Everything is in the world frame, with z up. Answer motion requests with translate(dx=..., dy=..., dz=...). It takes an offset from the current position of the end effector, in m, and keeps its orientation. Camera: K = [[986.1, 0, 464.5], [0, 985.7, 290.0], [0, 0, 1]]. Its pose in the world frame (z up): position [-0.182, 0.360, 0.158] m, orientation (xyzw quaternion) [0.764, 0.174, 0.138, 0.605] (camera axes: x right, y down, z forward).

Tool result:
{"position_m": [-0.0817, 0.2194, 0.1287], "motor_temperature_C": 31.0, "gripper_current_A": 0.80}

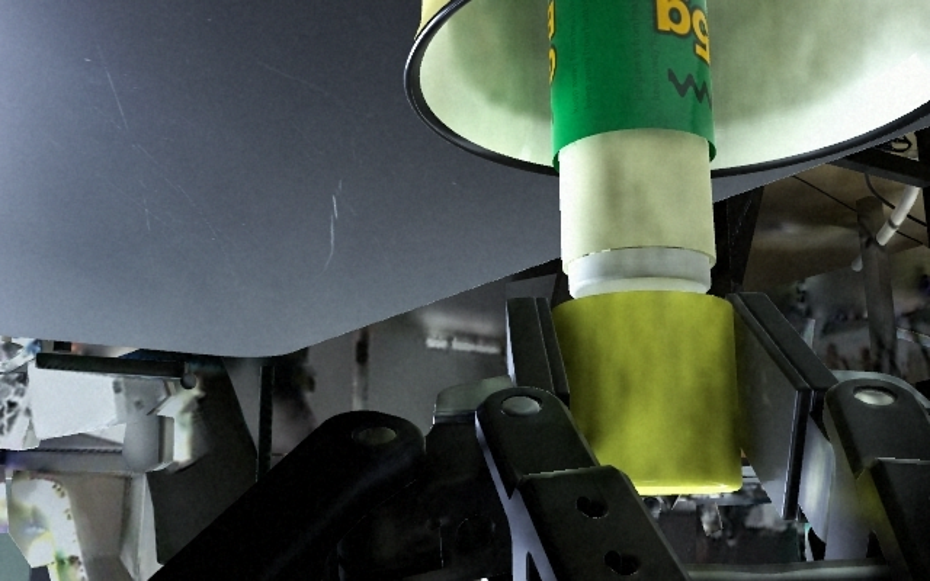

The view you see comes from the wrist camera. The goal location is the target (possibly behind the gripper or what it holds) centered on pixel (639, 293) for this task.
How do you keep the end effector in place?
translate(dx=0.0000, dy=0.0000, dz=0.0000)

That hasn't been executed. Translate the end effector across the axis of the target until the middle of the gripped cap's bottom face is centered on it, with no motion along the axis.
translate(dx=0.0047, dy=-0.0064, dz=0.0000)
